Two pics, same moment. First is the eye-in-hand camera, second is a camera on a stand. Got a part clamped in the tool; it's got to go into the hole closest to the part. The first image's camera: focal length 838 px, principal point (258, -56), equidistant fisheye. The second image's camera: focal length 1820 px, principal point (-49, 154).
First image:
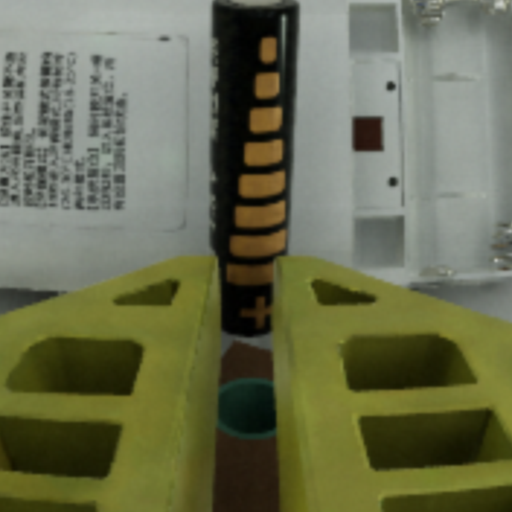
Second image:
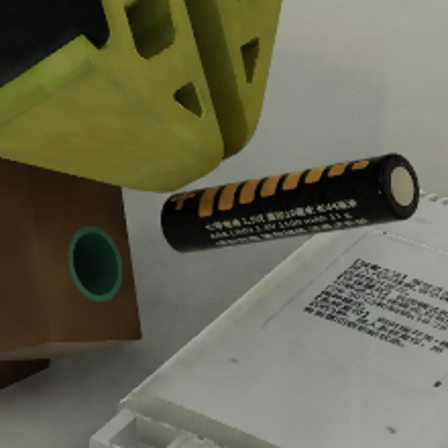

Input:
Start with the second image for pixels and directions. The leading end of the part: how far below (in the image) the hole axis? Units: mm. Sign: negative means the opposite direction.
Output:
-3.0
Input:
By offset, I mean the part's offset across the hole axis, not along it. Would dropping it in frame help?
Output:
Yes
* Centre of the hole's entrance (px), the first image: (252, 407)
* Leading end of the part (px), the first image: (247, 323)
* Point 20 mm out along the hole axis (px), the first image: (253, 306)
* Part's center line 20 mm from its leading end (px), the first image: (250, 192)
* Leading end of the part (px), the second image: (174, 224)
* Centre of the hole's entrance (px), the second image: (95, 263)
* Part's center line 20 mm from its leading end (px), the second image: (270, 208)
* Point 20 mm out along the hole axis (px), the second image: (181, 241)
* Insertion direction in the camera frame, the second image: [-0.65, 0.22, 0.72]
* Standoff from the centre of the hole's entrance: 19.3 mm
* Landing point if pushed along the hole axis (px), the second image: (91, 246)
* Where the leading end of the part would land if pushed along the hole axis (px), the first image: (246, 421)
